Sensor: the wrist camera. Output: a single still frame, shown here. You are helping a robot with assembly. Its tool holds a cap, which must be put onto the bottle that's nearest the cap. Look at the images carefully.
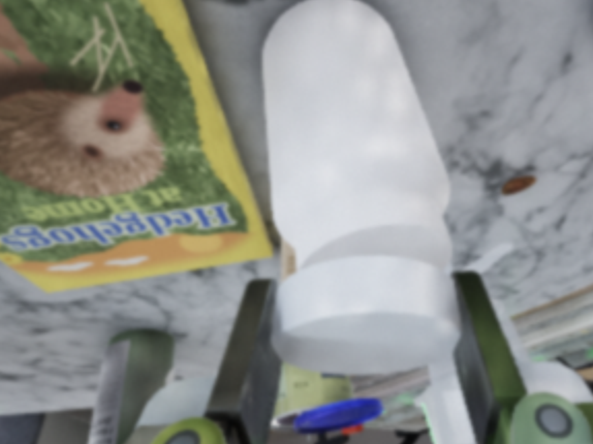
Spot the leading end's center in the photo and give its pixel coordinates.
x=366, y=300
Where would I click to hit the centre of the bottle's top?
x=376, y=269
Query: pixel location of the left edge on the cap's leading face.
x=278, y=307
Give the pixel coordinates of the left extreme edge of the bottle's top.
x=299, y=286
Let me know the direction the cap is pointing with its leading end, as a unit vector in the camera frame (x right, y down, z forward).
[-0.05, -0.82, 0.57]
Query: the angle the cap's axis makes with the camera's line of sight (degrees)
65.9°
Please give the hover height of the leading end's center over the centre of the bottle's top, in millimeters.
6.1 mm
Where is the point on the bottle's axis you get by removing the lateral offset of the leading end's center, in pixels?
x=381, y=290
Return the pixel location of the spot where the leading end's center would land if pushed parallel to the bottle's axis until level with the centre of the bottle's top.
x=362, y=279
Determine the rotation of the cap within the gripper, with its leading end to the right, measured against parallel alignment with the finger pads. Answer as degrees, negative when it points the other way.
-0.3
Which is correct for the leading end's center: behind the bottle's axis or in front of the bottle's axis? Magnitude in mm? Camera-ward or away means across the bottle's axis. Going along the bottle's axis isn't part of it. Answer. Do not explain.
behind, 4.0 mm
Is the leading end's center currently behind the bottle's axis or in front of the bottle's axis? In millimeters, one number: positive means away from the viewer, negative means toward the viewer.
4.0
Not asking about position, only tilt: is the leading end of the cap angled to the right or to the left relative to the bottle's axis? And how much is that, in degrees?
right, 8.0°
